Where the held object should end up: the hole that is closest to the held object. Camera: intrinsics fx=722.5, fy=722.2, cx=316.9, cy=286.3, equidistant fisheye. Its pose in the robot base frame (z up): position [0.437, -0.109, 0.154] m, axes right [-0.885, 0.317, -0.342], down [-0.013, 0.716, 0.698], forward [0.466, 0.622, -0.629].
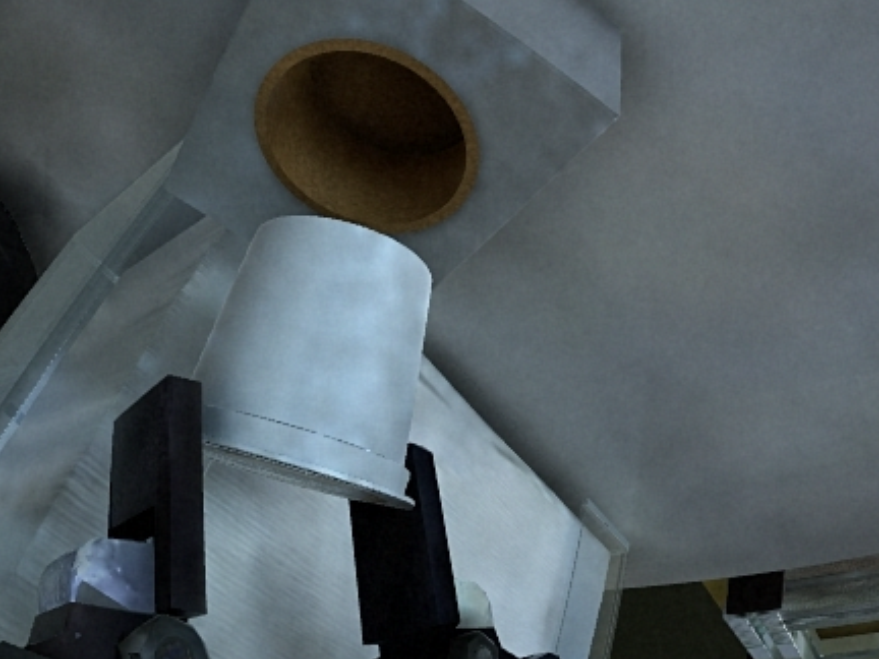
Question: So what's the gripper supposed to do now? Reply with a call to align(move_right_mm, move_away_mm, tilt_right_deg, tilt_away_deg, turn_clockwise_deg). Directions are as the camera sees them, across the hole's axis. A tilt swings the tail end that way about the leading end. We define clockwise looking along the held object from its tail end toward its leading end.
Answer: align(-6.9, -13.9, -9, -20, 0)
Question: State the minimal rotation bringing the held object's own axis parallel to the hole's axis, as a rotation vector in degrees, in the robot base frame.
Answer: [21, -4, 0]
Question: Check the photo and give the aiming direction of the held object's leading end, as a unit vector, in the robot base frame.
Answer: [-0.08, -0.37, -0.93]
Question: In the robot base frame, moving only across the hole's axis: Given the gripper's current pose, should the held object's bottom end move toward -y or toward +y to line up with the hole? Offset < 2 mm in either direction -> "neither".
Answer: -y
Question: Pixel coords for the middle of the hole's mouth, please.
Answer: [362, 144]
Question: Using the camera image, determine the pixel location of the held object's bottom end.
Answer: [343, 257]
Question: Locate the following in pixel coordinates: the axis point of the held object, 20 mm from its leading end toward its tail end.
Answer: [316, 350]
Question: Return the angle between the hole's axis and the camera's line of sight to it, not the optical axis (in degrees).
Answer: 39
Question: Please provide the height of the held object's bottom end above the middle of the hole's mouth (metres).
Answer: 0.018
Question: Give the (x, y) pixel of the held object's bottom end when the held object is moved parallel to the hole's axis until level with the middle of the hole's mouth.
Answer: [369, 202]
